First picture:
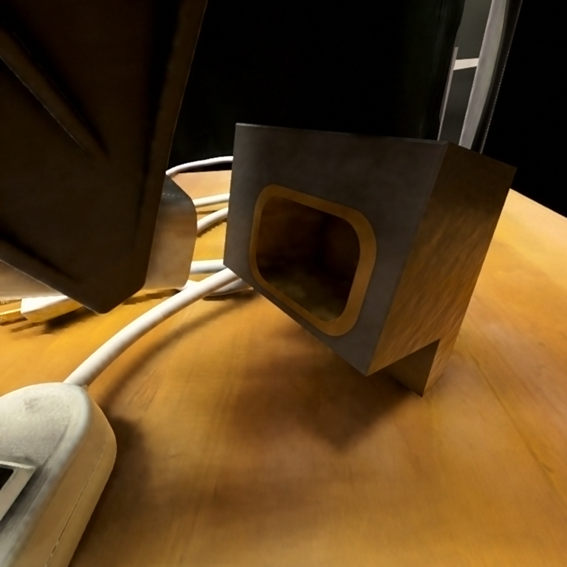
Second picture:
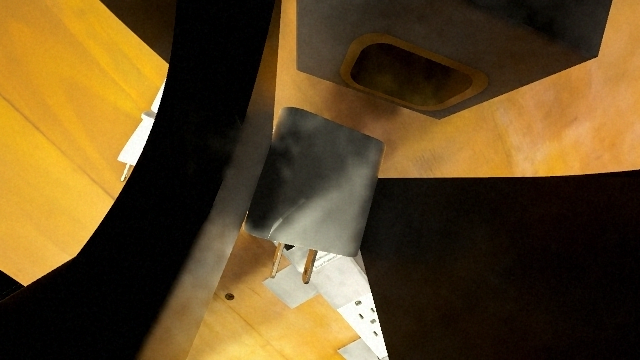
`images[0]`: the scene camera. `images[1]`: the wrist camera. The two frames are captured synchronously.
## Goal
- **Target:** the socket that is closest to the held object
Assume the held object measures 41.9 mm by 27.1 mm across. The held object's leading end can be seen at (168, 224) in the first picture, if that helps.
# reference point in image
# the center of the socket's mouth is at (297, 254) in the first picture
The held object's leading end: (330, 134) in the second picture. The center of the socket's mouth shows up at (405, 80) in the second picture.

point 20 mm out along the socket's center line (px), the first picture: (244, 259)
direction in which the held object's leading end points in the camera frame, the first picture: [0.77, -0.06, 0.63]
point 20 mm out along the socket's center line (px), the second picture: (392, 125)
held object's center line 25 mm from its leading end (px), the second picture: (312, 195)
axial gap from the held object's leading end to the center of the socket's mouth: 32.6 mm
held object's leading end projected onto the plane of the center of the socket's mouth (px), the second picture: (352, 56)
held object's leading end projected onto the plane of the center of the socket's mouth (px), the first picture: (256, 224)
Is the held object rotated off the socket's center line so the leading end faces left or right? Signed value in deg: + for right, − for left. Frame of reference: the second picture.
0
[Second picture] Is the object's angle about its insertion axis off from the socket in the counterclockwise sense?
No.
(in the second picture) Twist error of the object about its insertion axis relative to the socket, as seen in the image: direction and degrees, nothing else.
clockwise 8°
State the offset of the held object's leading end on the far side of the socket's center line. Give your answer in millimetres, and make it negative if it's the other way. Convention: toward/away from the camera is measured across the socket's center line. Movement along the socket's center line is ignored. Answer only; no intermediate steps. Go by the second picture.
-9.2
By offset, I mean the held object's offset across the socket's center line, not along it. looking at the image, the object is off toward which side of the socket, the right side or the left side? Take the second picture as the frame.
the left side
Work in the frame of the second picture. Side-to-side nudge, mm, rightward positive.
23.5 mm
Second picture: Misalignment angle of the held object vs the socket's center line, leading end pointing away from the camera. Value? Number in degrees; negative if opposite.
4
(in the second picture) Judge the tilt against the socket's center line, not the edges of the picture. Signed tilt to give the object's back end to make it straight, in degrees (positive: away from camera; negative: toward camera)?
+4°
